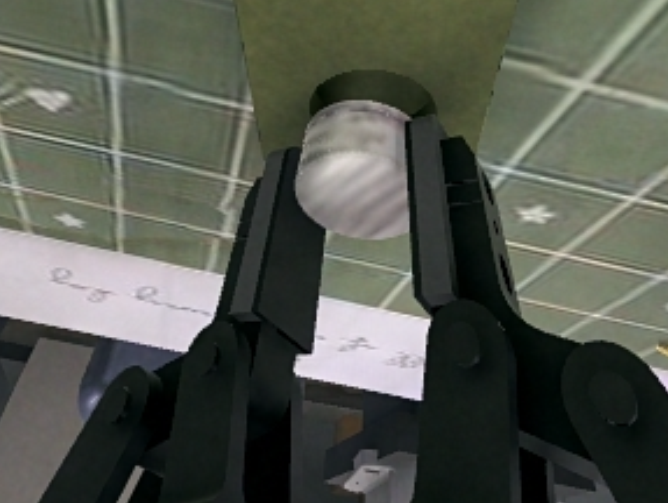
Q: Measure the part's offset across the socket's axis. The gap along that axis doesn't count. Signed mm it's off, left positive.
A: 1.6 mm
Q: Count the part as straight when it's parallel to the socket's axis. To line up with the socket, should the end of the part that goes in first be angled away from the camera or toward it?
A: toward
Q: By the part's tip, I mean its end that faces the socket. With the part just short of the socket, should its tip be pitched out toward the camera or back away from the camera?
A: Out toward the camera
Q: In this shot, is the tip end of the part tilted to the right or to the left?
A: It's tilted to the right.
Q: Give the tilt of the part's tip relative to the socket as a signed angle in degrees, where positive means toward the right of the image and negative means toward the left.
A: +3°
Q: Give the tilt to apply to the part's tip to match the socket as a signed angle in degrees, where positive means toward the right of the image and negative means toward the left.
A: -3°
